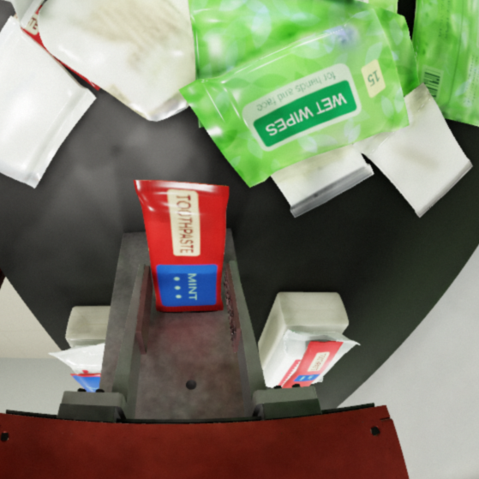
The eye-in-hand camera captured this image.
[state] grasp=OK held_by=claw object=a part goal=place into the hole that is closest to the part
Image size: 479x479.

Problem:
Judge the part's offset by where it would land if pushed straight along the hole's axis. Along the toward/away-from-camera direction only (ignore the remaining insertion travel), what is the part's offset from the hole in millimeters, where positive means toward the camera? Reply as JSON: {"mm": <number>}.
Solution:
{"mm": 2}
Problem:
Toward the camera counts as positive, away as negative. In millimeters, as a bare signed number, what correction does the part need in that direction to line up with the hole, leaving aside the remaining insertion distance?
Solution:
-2
